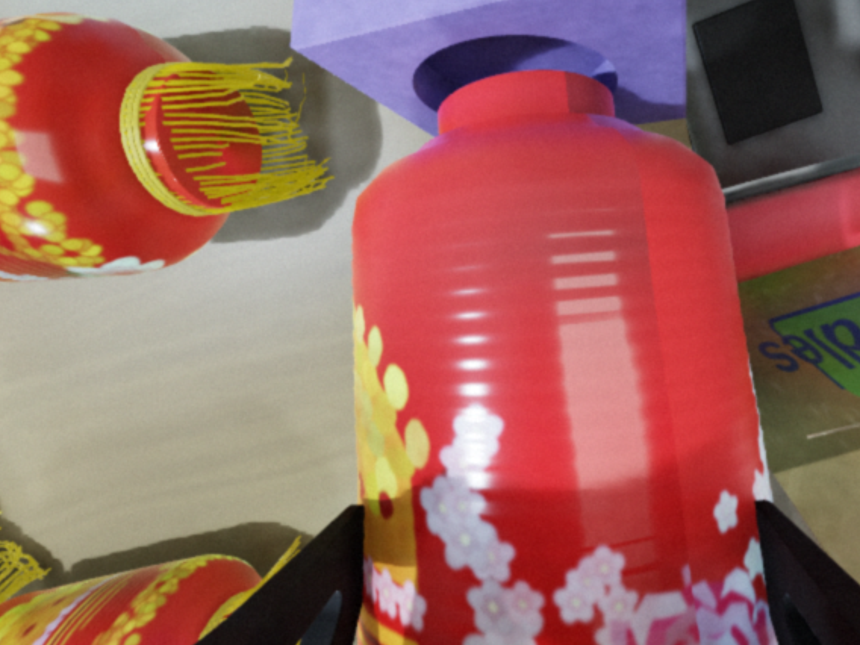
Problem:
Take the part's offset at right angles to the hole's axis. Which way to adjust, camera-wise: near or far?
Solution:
Near.

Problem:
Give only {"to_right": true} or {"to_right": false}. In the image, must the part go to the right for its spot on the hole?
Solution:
{"to_right": false}

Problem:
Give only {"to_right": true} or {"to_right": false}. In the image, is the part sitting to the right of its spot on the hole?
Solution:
{"to_right": true}

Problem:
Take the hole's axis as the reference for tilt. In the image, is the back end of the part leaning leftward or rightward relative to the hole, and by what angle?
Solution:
Rightward, 4°

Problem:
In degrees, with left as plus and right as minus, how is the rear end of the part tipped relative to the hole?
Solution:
-4°

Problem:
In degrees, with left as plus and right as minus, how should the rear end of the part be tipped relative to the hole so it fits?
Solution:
+4°
